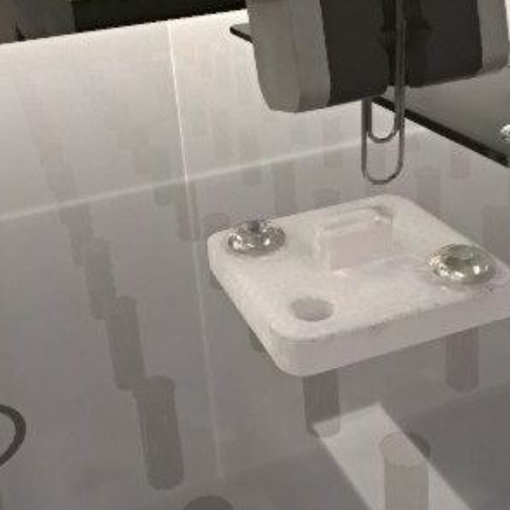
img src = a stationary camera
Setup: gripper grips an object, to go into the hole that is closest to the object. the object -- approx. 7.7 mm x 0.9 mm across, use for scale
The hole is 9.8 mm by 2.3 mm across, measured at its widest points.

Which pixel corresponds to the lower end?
[382, 184]

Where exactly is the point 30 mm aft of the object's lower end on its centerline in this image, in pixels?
[384, 9]

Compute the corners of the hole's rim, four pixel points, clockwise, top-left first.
[321, 225], [374, 212], [381, 217], [327, 230]

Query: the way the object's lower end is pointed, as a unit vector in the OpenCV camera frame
[0.06, 0.91, 0.41]

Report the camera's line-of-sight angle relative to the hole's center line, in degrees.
65°

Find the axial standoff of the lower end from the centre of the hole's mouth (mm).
4.0 mm

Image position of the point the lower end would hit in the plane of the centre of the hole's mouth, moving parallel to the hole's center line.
[383, 206]

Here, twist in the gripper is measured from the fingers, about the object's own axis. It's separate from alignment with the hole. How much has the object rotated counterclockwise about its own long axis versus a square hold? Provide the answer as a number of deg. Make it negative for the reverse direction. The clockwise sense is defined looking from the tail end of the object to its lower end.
0

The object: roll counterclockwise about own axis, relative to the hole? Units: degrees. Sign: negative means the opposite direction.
0

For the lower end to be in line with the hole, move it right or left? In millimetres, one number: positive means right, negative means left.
-5.3

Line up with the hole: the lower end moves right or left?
left

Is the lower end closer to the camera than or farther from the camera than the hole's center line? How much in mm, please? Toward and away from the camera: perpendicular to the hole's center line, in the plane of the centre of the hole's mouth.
farther, 5.6 mm

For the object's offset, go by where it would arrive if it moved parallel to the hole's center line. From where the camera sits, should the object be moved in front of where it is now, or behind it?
in front

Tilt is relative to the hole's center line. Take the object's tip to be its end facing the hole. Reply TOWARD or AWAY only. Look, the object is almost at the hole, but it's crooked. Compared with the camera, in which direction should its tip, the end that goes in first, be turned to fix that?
TOWARD

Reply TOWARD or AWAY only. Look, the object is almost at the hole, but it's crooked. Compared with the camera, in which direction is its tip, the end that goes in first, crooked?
AWAY
